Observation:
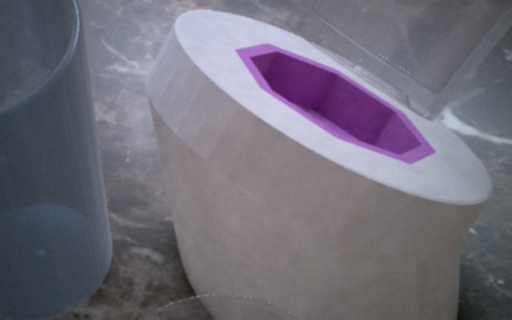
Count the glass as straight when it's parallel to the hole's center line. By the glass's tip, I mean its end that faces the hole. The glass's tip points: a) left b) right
a

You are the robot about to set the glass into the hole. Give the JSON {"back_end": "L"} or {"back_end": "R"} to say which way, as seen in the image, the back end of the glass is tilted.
{"back_end": "R"}

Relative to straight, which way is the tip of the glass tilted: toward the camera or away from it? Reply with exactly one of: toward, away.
toward

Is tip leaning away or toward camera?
toward

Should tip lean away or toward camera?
away

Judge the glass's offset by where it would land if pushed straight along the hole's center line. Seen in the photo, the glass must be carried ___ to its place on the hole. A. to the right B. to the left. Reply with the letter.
B

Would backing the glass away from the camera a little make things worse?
Yes

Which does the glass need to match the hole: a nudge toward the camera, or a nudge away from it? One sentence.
It needs a nudge toward the camera.

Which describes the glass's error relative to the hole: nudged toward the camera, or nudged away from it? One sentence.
It's nudged away from the camera.
